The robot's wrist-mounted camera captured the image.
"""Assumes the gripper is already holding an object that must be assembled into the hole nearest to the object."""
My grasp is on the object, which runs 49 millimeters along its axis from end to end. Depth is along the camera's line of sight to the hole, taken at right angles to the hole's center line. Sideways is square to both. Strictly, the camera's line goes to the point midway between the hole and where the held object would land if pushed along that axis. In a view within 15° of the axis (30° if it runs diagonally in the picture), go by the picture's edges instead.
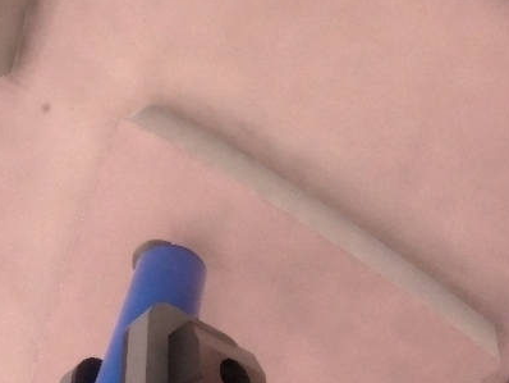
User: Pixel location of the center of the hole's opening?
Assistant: (163, 270)
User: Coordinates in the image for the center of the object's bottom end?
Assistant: (172, 271)
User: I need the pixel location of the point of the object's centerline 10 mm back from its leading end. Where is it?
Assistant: (164, 301)
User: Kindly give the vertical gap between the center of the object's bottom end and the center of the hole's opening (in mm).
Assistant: 8.8 mm
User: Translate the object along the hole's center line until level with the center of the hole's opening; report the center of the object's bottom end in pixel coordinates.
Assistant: (185, 252)
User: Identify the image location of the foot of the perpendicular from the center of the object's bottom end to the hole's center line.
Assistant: (149, 290)
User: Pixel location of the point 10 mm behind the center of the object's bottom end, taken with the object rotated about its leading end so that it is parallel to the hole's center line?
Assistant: (154, 297)
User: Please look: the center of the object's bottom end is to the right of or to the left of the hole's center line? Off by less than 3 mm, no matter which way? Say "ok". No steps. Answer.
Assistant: ok
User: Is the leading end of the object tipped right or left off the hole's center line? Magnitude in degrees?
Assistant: Left, 13°
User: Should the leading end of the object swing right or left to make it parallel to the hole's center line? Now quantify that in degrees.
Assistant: Right, 13°
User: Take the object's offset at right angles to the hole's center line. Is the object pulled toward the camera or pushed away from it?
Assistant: pulled
